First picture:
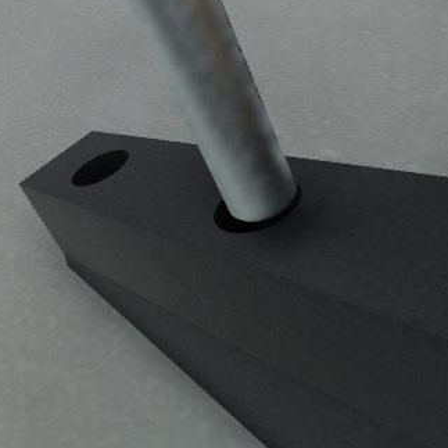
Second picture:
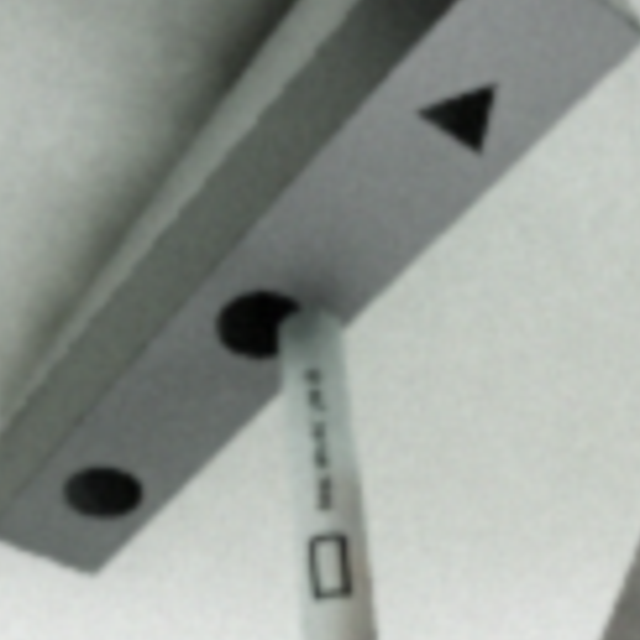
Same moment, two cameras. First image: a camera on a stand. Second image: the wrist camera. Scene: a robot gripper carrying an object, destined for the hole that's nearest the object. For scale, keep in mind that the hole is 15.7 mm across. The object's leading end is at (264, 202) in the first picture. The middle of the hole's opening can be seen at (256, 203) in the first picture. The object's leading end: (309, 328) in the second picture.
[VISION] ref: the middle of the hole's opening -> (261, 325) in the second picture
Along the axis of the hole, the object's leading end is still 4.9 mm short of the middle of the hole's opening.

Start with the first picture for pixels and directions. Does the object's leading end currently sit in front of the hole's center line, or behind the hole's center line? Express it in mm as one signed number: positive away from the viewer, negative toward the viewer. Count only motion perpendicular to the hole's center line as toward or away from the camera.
-8.5
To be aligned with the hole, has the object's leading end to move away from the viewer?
yes
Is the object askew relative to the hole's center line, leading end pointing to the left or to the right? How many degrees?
right, 2°
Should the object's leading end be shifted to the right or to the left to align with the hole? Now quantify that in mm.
left, 1.2 mm
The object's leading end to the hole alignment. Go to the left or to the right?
left
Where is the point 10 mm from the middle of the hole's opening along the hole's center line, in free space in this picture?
(237, 155)
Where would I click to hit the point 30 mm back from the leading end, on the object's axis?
(183, 20)
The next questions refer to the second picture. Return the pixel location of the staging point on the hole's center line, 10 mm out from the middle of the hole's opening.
(264, 364)
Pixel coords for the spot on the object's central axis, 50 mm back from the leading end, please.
(334, 567)
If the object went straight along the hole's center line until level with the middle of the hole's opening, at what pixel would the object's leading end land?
(306, 309)
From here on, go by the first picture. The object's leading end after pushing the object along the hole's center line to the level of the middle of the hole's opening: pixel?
(274, 227)
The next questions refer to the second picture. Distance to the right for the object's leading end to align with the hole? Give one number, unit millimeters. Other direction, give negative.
-8.1
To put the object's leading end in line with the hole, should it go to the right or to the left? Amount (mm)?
left, 8.1 mm
